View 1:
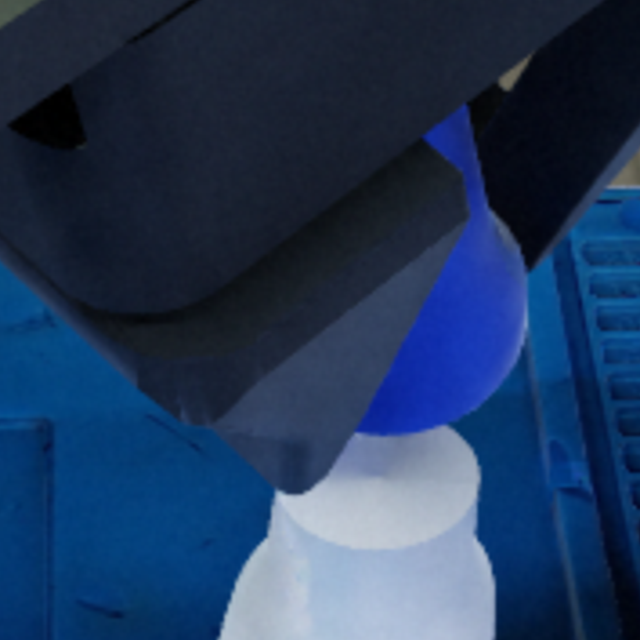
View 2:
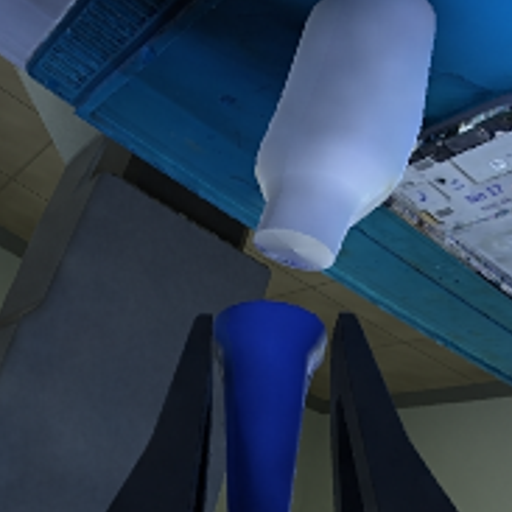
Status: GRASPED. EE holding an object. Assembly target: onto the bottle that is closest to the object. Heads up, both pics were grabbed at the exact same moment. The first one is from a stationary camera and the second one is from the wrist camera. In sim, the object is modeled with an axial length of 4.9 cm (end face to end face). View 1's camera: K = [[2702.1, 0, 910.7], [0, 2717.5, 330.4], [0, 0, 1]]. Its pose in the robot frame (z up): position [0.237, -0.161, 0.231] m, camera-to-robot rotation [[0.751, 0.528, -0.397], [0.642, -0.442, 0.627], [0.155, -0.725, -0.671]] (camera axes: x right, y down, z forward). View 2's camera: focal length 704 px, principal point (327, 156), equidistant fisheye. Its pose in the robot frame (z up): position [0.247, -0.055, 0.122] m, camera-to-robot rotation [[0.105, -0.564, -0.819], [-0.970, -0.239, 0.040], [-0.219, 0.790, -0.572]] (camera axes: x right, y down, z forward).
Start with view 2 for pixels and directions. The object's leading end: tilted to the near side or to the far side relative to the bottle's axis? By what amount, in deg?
Far side, 10°
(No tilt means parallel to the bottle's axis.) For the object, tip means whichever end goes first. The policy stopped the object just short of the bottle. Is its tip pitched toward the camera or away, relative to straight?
Its tip is pitched away from the camera.
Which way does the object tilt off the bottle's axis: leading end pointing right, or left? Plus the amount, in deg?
Left, 10°
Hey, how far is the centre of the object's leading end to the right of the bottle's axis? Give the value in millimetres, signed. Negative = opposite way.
-0.4
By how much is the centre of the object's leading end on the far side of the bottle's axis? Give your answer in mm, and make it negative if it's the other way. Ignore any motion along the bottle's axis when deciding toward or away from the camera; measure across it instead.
-0.3
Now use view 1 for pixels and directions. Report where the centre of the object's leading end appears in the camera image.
(391, 325)
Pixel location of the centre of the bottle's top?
(380, 478)
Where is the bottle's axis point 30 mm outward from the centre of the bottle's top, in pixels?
(388, 220)
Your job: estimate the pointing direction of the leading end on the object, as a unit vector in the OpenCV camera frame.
[-0.16, 0.54, 0.83]
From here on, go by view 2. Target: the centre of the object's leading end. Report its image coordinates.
(270, 328)
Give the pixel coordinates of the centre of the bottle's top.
(294, 250)
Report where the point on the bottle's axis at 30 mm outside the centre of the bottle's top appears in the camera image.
(256, 382)
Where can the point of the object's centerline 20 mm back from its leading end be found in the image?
(263, 420)
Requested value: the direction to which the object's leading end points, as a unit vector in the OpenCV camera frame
[0.02, -0.72, 0.70]
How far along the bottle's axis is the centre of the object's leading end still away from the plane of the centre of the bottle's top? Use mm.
18.5 mm
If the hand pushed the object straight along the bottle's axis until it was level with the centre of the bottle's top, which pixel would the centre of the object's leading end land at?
(292, 249)
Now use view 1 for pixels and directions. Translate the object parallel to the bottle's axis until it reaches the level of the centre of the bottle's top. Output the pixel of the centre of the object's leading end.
(385, 478)
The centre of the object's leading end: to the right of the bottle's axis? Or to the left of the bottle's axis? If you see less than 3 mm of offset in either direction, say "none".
none
